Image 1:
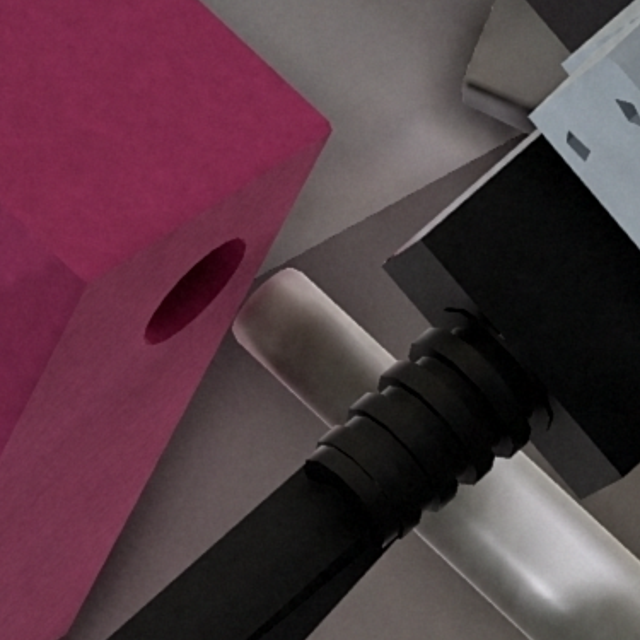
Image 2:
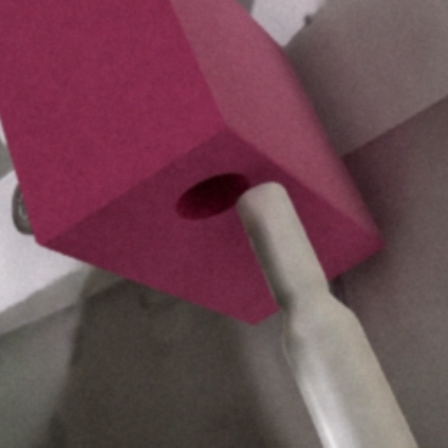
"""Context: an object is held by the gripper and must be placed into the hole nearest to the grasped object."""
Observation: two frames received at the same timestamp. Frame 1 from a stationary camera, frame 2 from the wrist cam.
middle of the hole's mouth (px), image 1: (195, 291)
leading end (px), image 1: (261, 298)
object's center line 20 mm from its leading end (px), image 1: (476, 498)
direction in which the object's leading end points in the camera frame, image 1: [-0.70, -0.66, 0.27]
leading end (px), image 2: (259, 195)
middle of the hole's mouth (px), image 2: (213, 197)
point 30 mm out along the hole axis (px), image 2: (315, 439)
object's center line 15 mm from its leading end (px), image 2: (309, 308)
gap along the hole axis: 2.5 mm
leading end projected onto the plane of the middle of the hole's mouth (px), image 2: (251, 178)
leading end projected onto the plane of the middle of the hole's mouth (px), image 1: (235, 274)
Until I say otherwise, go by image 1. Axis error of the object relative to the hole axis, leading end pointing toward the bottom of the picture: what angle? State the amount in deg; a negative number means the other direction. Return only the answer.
0
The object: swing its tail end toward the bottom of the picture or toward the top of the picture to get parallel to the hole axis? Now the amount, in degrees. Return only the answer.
0°
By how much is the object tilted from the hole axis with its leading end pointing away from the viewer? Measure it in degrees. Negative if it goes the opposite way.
1
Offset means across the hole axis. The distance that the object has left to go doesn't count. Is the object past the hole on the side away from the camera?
Yes
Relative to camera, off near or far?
Far
